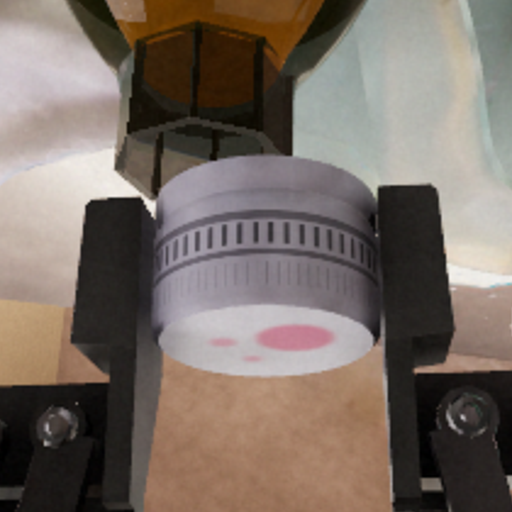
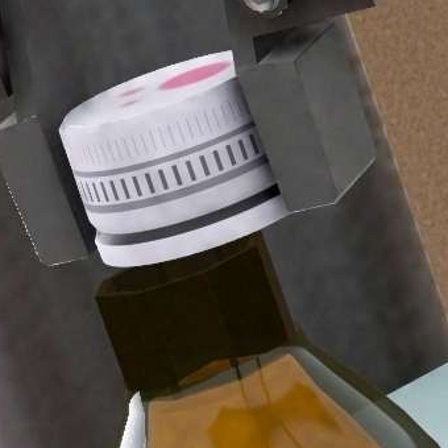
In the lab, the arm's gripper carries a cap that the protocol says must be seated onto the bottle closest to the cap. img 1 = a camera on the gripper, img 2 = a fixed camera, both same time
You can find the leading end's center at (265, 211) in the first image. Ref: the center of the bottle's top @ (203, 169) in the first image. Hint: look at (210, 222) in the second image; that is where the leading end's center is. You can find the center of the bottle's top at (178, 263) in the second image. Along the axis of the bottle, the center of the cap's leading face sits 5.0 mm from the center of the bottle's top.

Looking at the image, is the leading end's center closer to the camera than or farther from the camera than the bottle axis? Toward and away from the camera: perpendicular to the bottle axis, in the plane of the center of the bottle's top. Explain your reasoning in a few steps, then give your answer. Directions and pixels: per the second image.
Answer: The second image: leading end at (210, 222), bottle at (178, 263)
The first image: leading end at (265, 211), bottle at (203, 169)
Let g be the gap along the axis, d the offset away from the second image's camera, and s the offset to the right in the second image
s ≈ 5.6 mm
In the second image it looks 3.7 mm out along the axis: 0.98 g + 0.19 d = 3.7
In the first image it looks 8.5 mm across the axis (right is positive): -0.64 d + 0.77 s = 8.5
Solving: g = 5.0 mm, d = -6.5 mm
Answer: Closer
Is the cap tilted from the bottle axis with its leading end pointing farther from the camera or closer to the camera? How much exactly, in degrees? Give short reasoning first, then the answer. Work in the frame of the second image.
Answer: If it were straight, the cap would be seen about 80° from end-on
It's seen about 78° from end-on
Its back end leans 80 - 78 = 2° closer to the camera, so its leading end points farther from the camera
Answer: Farther, 2°
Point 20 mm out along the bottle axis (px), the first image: (195, 309)
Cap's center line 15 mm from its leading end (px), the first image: (266, 318)
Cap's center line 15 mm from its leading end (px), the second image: (171, 112)
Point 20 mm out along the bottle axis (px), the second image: (127, 119)
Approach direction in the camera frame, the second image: [0.32, 0.93, 0.20]
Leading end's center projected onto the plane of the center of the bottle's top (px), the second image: (222, 258)
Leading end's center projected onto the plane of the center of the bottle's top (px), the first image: (266, 178)
